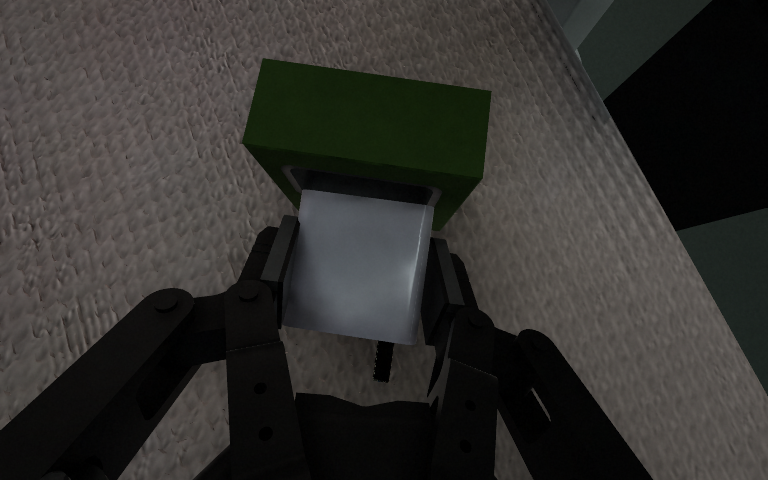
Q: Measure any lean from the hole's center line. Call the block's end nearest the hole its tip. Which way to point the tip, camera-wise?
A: Away from the camera.
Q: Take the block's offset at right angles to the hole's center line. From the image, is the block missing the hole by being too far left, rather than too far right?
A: No
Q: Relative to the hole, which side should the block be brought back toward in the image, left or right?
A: Left
